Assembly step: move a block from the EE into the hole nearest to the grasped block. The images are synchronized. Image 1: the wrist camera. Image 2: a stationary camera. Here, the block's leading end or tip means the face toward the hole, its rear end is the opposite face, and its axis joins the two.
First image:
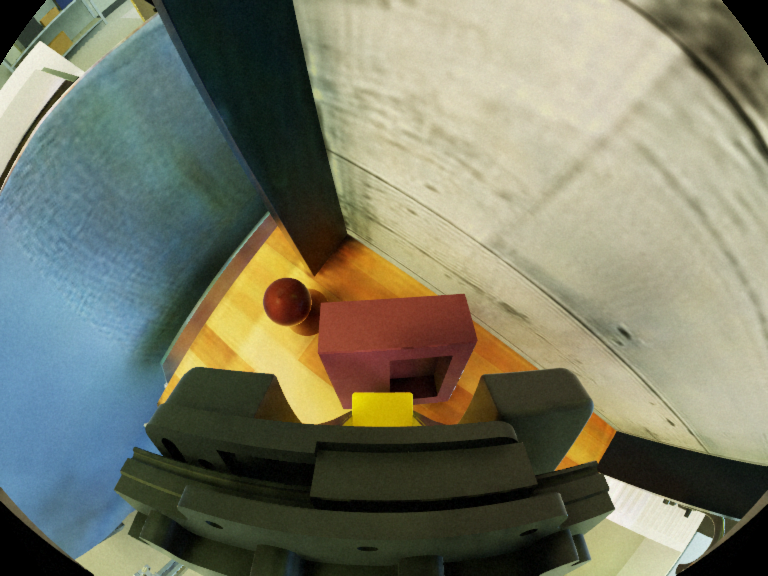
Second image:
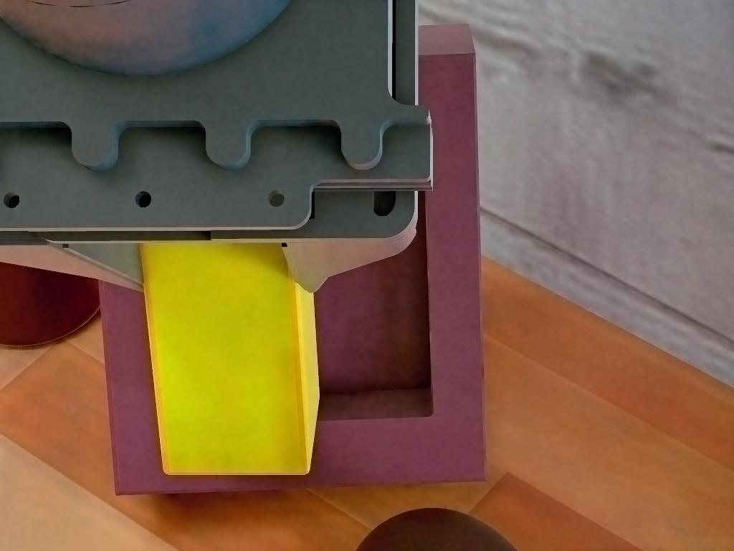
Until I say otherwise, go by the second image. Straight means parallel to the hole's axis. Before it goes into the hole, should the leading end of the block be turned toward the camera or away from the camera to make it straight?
away

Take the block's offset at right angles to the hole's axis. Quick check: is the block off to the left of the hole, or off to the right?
It's off to the left.

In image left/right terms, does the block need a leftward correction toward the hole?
No

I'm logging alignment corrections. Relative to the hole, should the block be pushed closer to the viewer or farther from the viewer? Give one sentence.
It should be pushed farther from the viewer.

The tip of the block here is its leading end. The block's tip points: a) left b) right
b

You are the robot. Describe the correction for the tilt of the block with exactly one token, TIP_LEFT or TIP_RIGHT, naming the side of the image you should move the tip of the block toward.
TIP_LEFT

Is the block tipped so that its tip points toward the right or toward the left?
Its tip points toward the right.
